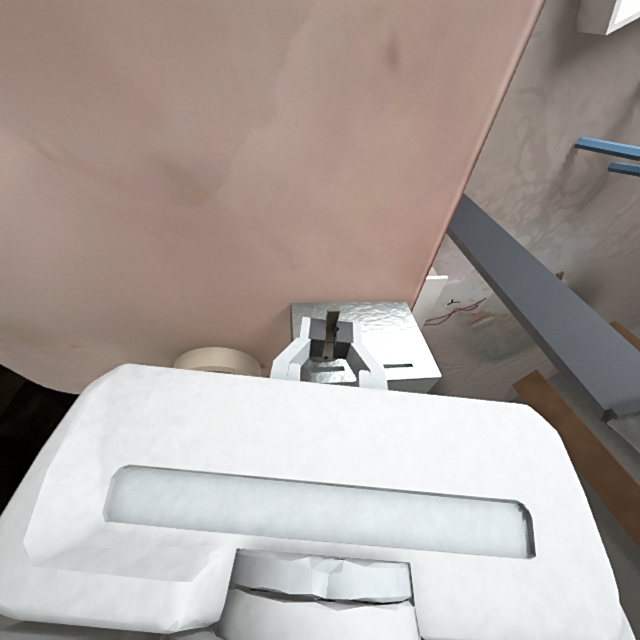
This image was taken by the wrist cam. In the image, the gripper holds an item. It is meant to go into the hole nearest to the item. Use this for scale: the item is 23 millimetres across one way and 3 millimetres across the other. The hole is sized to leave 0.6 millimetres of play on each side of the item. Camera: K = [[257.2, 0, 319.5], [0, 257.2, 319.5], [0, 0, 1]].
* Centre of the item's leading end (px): (323, 360)
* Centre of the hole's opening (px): (328, 369)
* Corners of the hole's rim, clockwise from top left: (311, 367), (344, 365), (345, 371), (311, 372)
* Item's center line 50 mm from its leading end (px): (332, 314)
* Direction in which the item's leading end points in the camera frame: [-0.09, 0.65, 0.75]
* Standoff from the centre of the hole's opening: 1.9 mm
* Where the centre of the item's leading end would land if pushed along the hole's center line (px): (323, 362)
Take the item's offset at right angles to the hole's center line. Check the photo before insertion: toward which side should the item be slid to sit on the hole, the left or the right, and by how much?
The right, 4.4 mm
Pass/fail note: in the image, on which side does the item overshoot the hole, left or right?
Left
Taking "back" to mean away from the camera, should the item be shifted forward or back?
forward
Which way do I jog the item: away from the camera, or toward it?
toward
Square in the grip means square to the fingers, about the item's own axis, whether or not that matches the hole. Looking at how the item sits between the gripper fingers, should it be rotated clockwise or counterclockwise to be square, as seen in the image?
Clockwise
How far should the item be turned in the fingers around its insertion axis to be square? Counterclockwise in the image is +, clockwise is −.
-11°
